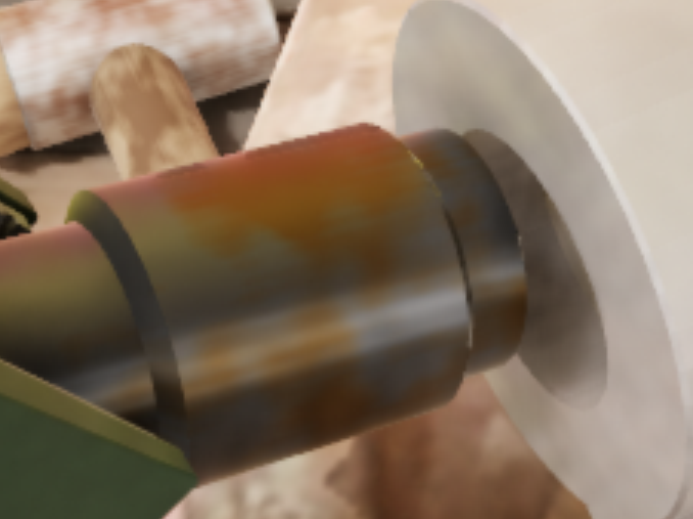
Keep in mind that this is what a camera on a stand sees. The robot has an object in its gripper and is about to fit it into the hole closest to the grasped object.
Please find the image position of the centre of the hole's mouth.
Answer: (526, 272)
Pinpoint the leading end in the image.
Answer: (475, 245)
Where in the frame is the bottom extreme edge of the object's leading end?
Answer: (510, 356)
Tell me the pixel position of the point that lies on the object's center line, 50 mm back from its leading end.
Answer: (71, 360)
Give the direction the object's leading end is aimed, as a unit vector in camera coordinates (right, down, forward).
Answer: [0.86, -0.29, 0.41]
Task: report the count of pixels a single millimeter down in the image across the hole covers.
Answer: 8.7
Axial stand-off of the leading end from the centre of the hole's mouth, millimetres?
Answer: 2.2 mm
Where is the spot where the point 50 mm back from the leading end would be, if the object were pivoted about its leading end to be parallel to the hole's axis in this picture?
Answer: (81, 420)
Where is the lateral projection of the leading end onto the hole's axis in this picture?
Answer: (509, 280)
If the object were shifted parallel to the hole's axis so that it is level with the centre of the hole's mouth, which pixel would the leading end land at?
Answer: (491, 238)
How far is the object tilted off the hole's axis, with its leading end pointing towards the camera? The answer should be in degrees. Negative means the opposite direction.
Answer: -9
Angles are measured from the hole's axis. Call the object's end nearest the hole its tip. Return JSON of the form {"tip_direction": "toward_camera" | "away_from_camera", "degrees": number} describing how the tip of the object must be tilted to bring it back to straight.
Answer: {"tip_direction": "toward_camera", "degrees": 9}
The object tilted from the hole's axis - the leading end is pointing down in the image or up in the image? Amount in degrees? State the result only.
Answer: down, 7 degrees
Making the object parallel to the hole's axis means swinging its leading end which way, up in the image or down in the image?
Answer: up
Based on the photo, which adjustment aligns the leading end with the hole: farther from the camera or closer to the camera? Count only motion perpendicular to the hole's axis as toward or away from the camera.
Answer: closer
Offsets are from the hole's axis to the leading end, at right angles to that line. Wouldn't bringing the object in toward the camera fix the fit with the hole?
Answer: Yes
